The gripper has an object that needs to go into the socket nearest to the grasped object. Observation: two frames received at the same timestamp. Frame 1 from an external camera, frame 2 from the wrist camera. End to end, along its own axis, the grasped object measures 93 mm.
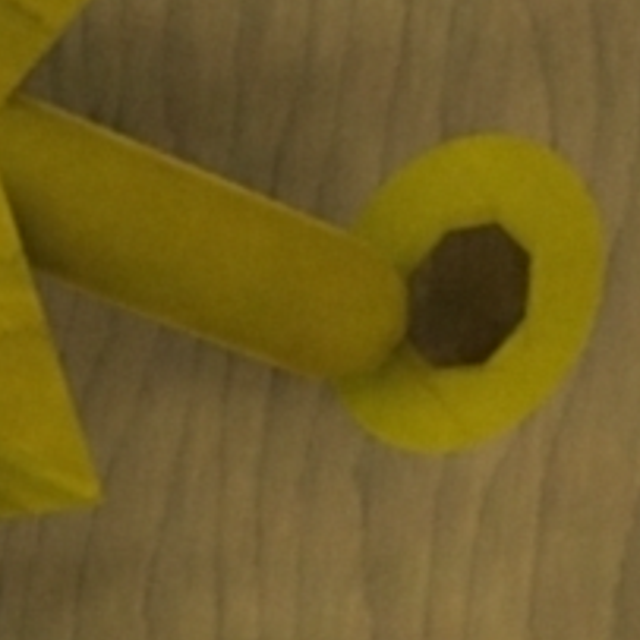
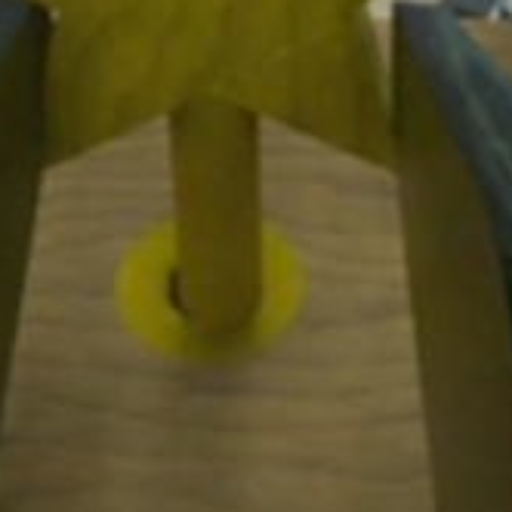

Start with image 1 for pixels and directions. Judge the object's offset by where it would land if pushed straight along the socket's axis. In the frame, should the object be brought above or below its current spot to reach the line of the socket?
Above

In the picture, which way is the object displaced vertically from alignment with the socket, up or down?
Down

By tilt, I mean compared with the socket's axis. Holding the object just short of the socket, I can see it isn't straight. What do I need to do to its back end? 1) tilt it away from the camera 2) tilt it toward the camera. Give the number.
2

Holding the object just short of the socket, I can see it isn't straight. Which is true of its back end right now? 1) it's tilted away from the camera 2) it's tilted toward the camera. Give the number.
1

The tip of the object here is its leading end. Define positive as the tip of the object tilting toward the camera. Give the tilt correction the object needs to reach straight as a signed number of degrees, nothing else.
-4

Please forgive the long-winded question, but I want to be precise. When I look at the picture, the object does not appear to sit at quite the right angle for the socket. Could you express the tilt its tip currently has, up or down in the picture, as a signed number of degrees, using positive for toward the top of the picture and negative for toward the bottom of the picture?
+2°

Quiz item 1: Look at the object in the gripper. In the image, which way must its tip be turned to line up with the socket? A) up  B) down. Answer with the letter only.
B

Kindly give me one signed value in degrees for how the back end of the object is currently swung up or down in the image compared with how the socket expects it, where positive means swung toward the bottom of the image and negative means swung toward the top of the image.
+2°

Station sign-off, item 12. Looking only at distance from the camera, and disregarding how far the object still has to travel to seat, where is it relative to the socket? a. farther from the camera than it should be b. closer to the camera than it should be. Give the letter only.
a
